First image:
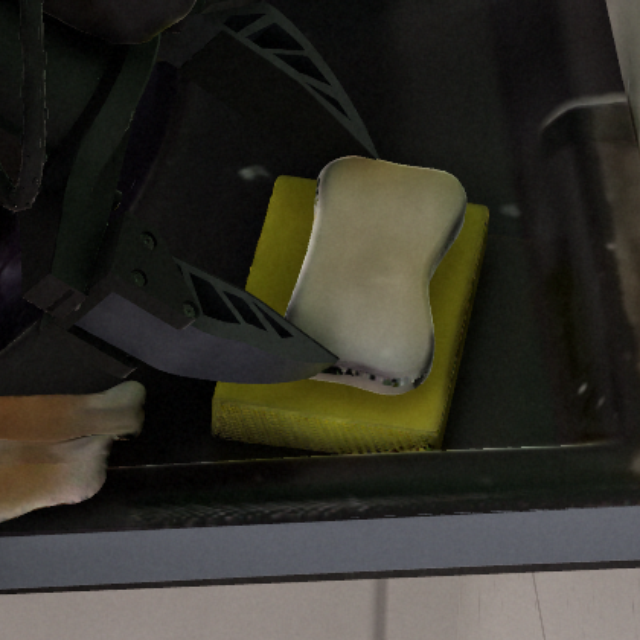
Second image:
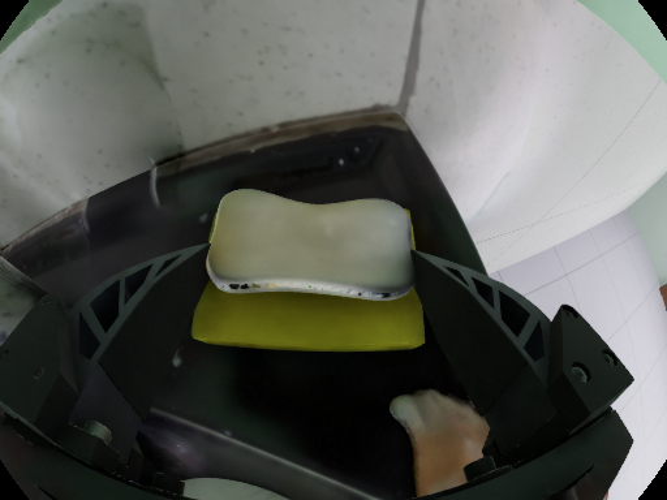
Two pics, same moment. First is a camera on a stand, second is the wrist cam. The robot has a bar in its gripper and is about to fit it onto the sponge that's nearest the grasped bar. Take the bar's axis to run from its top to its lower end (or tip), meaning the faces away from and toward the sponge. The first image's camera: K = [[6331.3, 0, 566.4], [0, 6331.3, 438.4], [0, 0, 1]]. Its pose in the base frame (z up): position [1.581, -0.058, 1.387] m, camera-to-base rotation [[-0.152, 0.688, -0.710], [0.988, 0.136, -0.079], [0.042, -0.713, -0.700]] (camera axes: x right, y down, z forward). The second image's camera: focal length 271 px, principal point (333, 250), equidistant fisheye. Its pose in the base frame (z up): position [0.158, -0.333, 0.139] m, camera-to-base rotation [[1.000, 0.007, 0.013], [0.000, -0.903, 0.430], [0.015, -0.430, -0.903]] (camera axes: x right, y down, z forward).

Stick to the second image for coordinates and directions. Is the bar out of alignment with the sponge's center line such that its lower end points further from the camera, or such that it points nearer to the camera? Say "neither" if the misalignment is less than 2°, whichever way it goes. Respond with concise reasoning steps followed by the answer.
Lower end at (314, 250)
10 mm back along its center line: (316, 238)
If it were straight, that would be at (313, 240)
The difference has a component of 1.2 px further from the camera
At about 2.18 px/mm, that's 1.2 / 2.18 = 0.6 mm
Its top leans asin(0.6 / 10) = 3° that way, so its lower end points nearer to the camera
Final answer: Nearer

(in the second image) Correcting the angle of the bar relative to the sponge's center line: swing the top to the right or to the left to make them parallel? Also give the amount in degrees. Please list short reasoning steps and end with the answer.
Lower end at (314, 250)
10 mm back along its center line: (316, 238)
If it were straight, that would be at (313, 240)
The difference has a component of 2.7 px to the right
At about 2.46 px/mm, that's 2.7 / 2.46 = 1.1 mm
Its top leans asin(1.1 / 10) = 6° that way, so its lower end points to the left
Final answer: 6° left

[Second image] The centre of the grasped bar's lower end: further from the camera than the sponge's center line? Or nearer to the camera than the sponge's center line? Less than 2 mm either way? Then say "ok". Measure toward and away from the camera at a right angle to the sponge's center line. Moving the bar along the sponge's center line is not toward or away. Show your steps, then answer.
The second image: lower end at (314, 250), sponge at (305, 270)
The first image: lower end at (371, 290), sponge at (355, 299)
Let g be the gap along the axis, d the offset away from the second image's camera, and s the offset to the right in the second image
s ≈ 5.3 mm
In the second image it looks 7.5 mm out along the axis: 0.37 g + 0.93 d - 0.05 s = 7.5
In the first image it looks 2.9 mm out along the axis: 0.73 g + 0.02 d - 0.68 s = 2.9
Solving: g = 8.8 mm, d = 4.9 mm
Final answer: Further
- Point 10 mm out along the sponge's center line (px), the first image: (355, 275)
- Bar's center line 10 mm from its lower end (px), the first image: (373, 269)
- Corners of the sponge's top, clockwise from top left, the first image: (274, 171), (494, 201), (439, 432), (210, 400)
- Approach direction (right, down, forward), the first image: [-0.04, 0.71, 0.70]
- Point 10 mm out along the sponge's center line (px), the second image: (304, 261)
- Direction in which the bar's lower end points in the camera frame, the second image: [-0.11, 0.50, 0.86]
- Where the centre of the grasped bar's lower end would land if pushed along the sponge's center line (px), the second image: (315, 258)
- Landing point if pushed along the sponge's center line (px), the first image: (370, 310)

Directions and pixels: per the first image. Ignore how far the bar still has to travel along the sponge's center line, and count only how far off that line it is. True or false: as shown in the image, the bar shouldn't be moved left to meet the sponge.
False
